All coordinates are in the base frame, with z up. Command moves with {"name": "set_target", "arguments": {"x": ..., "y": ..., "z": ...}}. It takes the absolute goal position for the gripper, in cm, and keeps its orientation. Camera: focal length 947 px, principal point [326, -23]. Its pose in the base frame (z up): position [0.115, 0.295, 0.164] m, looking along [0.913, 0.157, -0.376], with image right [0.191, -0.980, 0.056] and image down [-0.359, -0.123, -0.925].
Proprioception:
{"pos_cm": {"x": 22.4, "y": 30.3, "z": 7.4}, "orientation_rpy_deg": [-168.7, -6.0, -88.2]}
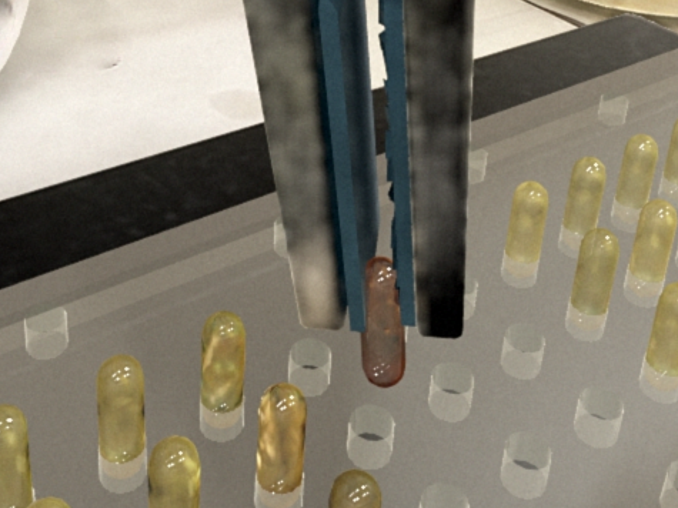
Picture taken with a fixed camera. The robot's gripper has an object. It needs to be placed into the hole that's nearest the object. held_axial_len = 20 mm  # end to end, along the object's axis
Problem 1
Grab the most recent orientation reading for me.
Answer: [-168.7, -6.0, -88.2]
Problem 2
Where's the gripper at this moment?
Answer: {"x": 22.4, "y": 30.3, "z": 7.4}
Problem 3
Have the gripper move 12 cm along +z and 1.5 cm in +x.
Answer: {"name": "set_target", "arguments": {"x": 23.9, "y": 30.3, "z": 19.4}}
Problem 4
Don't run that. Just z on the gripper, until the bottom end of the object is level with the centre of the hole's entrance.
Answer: {"name": "set_target", "arguments": {"x": 22.4, "y": 30.3, "z": 6.7}}
